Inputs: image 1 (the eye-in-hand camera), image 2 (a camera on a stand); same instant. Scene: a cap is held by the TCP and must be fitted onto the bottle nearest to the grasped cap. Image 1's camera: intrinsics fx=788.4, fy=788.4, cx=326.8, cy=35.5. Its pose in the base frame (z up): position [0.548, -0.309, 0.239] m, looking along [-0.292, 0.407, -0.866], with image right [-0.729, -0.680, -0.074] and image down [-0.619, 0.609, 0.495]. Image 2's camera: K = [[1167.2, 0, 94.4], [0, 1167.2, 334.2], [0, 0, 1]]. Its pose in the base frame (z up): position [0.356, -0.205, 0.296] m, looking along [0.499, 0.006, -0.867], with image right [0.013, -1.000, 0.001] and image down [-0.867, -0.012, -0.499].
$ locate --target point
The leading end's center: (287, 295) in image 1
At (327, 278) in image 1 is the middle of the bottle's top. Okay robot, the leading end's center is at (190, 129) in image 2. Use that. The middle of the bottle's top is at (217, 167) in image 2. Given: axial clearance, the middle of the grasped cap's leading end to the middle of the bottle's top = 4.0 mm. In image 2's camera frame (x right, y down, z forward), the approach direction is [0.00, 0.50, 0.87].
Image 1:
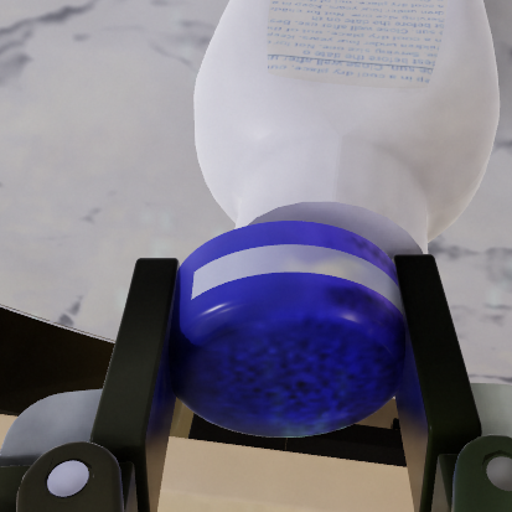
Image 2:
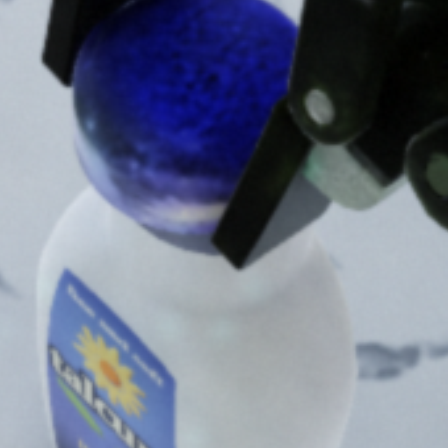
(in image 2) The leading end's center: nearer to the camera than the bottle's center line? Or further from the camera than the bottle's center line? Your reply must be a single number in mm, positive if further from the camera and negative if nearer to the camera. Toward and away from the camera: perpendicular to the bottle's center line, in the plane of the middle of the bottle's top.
4.0

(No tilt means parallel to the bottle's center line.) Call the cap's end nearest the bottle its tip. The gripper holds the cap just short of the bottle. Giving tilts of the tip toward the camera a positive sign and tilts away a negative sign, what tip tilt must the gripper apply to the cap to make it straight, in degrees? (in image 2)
+9°

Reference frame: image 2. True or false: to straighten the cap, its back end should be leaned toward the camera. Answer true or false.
false

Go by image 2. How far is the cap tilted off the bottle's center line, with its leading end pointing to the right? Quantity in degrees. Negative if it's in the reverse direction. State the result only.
-1
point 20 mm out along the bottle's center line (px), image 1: (317, 376)
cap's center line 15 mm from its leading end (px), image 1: (287, 375)
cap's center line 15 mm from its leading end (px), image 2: (198, 80)
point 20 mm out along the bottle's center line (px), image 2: (229, 86)
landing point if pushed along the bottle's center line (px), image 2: (189, 144)
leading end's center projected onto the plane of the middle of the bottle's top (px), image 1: (289, 277)
